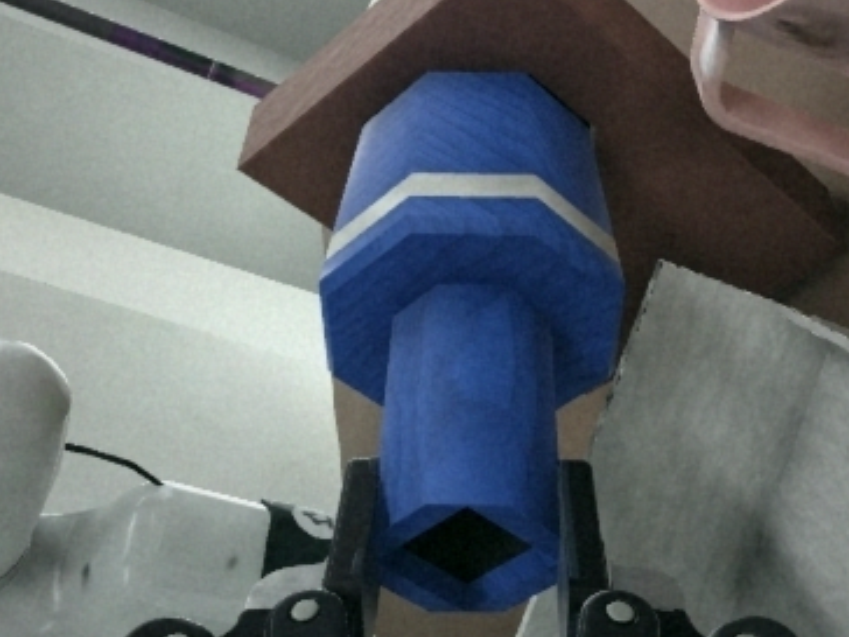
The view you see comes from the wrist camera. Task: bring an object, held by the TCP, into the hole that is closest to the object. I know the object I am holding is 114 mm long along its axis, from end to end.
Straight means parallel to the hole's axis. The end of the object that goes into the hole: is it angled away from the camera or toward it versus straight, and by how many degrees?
Away from the camera, 5°
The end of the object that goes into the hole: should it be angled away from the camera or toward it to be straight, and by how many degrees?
Toward the camera, 5°
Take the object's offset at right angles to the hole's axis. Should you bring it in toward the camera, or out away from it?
Out away from it
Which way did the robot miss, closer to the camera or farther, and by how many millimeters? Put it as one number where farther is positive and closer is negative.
-3 mm
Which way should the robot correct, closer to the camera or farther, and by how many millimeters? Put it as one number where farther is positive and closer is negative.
+3 mm
